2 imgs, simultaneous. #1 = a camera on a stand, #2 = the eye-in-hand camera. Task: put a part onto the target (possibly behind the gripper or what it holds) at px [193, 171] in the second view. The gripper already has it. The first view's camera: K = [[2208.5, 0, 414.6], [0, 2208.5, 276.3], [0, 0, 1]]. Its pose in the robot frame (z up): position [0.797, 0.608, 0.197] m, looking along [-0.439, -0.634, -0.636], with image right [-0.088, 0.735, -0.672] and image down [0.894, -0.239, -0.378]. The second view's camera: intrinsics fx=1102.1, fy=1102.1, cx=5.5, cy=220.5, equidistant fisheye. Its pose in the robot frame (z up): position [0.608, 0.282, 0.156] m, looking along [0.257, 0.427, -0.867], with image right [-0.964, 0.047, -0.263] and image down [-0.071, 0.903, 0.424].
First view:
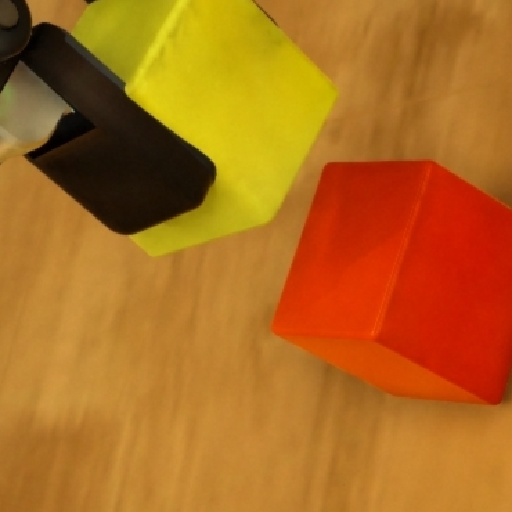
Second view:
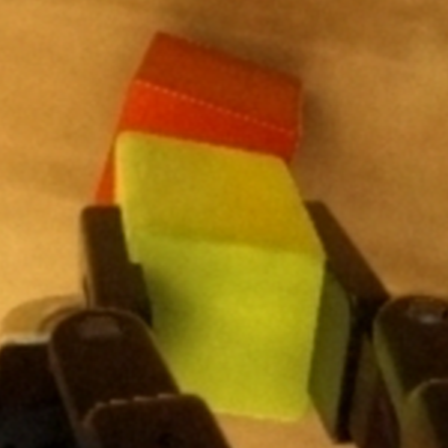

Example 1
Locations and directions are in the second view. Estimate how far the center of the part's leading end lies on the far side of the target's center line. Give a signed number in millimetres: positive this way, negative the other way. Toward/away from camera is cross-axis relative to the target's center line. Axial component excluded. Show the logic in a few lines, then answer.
The second view: leading end at [197, 220], target at [193, 171]
The first view: leading end at [246, 175], target at [347, 246]
Let g be the gap along the axis, d the offset away from the second view's camera, and s the offset to the right in the second view
s ≈ 3.0 mm
In the second view it looks 7.6 mm out along the axis: 0.4 g + 0.92 d - 0.02 s = 7.6
In the first view it looks 20.1 mm out along the axis: 0.79 g - 0.57 d + 0.23 s = 20.1
Solving: g = 23.3 mm, d = -1.8 mm
Answer: -1.8
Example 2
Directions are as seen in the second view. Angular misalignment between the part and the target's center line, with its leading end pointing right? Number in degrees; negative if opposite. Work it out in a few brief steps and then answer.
Leading end at [197, 220]
30 mm back along its center line: [224, 317]
If it were straight, that would be at [174, 309]
The difference has a component of 50.3 px right
At about 6.95 px/mm, that's 50.3 / 6.95 = 7.2 mm
Its back end leans asin(7.2 / 30) = 14° that way, so its leading end points left
Answer: -14
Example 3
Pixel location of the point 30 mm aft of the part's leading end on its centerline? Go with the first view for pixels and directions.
[124, 58]
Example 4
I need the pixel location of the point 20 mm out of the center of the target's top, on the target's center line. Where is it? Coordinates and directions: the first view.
[263, 199]
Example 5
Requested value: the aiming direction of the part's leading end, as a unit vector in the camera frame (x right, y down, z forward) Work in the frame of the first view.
[0.60, 0.59, 0.54]
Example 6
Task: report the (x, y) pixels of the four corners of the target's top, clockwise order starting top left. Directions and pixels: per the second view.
[131, 74], [302, 133], [250, 263], [90, 207]
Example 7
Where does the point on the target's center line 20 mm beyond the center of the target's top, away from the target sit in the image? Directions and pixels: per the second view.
[180, 216]
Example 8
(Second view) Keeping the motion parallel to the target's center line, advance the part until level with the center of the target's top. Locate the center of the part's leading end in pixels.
[211, 167]
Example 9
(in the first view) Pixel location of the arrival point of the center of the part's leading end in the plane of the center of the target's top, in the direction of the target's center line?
[344, 231]
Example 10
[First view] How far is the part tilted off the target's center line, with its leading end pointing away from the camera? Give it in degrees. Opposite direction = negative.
-6
